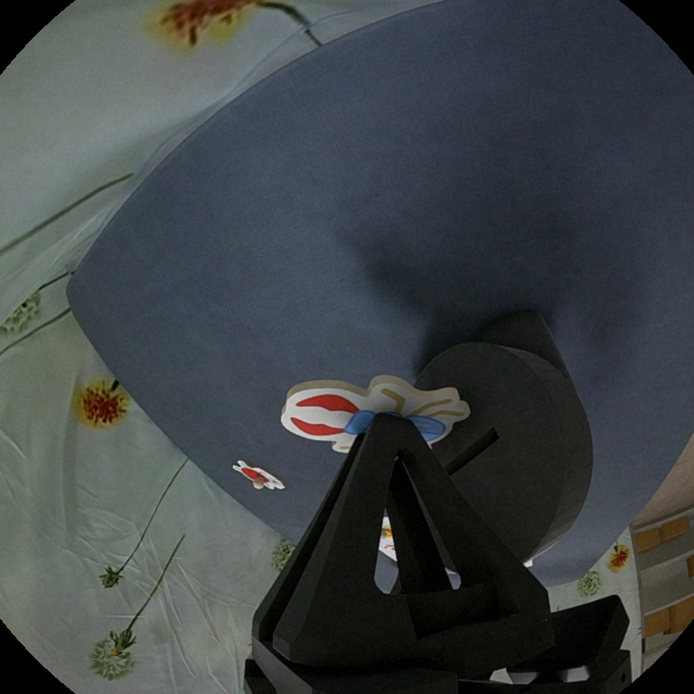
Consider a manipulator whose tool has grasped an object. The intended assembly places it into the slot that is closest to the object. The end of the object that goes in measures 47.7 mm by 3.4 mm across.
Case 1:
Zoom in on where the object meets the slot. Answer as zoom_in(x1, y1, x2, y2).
zoom_in(220, 290, 550, 620)
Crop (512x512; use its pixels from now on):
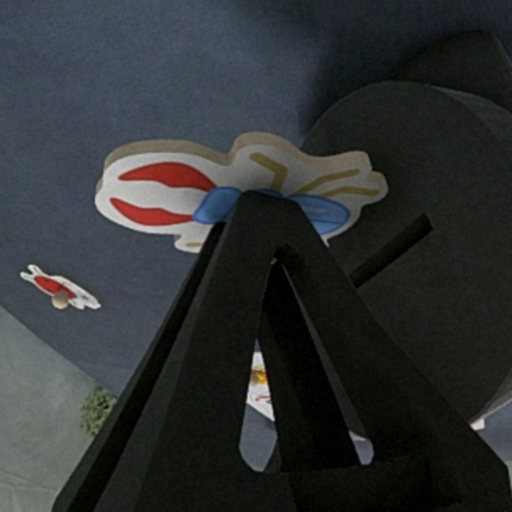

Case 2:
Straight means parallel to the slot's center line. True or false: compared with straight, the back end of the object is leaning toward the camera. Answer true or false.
false

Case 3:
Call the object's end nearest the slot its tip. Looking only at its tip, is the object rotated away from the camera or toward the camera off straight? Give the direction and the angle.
Toward the camera, 3°

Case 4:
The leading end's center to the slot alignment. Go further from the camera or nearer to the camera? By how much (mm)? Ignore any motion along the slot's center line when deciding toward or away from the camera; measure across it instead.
Nearer, 0.8 mm

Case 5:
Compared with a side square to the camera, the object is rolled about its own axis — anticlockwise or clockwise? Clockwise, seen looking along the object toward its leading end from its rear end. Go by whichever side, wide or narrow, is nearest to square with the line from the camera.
Anticlockwise

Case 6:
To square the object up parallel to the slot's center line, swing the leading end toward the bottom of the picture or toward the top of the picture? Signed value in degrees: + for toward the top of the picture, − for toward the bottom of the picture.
8

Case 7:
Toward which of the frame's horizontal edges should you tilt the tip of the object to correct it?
Toward the top edge

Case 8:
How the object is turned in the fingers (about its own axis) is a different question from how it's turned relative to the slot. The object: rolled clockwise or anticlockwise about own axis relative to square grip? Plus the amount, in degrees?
0 deg

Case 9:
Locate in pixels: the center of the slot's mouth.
[368, 269]

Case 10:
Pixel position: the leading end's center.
[351, 219]

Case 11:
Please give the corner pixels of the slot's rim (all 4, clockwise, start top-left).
[318, 297], [424, 210], [433, 229], [323, 312]

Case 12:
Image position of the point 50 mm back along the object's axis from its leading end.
[171, 192]

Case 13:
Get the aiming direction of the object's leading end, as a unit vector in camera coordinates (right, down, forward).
[0.94, 0.23, 0.26]

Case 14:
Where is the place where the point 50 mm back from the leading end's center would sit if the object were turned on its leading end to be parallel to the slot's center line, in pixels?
[173, 221]

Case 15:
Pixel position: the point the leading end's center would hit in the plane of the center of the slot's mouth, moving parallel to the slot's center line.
[364, 218]
